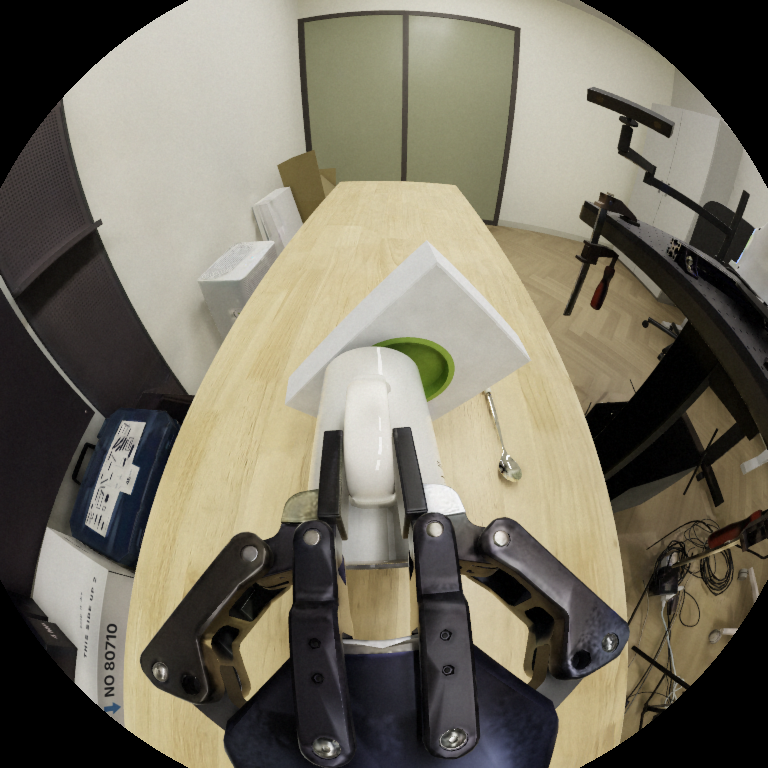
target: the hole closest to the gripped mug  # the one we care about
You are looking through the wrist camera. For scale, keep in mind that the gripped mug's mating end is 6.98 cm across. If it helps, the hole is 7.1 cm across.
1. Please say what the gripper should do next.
Swing the gripped mug's tail end 2° to the near side, pivoting on its leading end. Shift the gripped mug 21.8 mm right and 6.1 mm to the far side. Then slide it straight in.

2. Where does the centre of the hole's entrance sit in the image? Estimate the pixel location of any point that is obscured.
[401, 377]

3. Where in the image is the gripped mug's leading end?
[371, 378]

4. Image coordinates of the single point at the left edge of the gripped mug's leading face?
[325, 382]

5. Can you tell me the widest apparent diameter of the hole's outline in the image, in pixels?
96

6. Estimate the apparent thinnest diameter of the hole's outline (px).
62

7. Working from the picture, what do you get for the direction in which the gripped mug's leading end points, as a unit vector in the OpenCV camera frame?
[-0.06, -0.80, 0.60]

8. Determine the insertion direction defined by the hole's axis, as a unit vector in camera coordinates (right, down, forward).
[-0.08, -0.77, 0.63]

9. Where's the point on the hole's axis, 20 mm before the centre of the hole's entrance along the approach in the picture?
[405, 399]

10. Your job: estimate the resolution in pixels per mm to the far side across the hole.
0.9

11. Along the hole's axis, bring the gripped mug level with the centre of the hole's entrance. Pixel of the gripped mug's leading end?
[371, 375]

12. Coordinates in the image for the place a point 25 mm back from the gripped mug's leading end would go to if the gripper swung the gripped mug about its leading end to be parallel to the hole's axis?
[373, 406]
